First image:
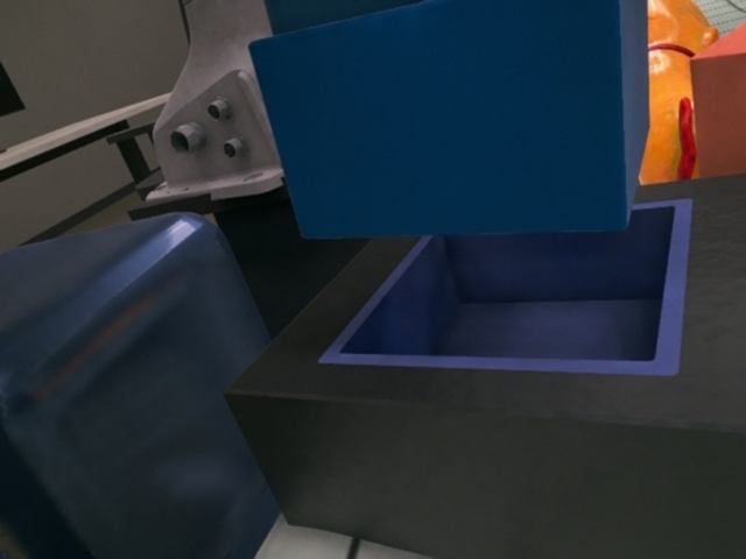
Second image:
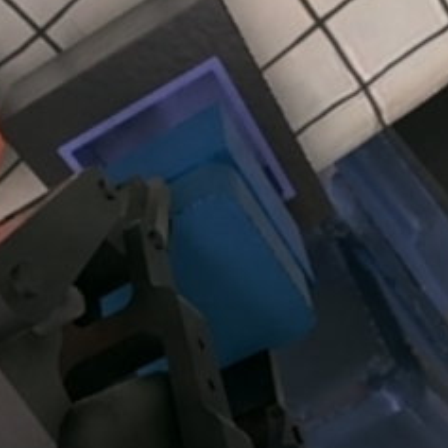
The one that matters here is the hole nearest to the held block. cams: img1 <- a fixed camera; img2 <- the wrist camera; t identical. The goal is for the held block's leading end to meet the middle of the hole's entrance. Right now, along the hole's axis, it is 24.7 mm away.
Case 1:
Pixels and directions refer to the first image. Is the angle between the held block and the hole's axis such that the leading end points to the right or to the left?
Left
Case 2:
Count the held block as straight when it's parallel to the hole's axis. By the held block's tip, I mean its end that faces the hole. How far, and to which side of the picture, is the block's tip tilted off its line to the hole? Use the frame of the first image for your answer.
5° to the left
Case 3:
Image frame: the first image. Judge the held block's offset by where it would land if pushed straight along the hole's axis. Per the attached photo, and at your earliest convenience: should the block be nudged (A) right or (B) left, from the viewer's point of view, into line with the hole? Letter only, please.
A
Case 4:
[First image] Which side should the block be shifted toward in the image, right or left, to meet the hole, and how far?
Right, 1 mm
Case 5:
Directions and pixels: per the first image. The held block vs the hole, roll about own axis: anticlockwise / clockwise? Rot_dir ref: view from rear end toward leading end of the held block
Anticlockwise
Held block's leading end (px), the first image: x=488, y=179
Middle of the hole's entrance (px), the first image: x=515, y=275
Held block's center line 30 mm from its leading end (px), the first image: x=468, y=34
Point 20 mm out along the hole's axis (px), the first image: x=497, y=197
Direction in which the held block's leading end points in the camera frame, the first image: [0.21, 0.89, 0.41]
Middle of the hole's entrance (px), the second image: x=181, y=173
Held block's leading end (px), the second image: x=189, y=207
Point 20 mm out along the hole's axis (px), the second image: x=185, y=199
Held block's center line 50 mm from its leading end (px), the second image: x=192, y=289
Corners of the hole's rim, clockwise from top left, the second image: x=69, y=152, x=212, y=68, x=285, y=192, x=156, y=260
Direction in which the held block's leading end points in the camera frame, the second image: [-0.03, -0.52, 0.85]
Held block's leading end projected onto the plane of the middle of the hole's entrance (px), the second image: x=184, y=174
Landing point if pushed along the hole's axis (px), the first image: x=510, y=277
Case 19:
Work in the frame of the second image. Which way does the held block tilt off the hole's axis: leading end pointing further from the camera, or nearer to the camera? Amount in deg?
Further, 3°
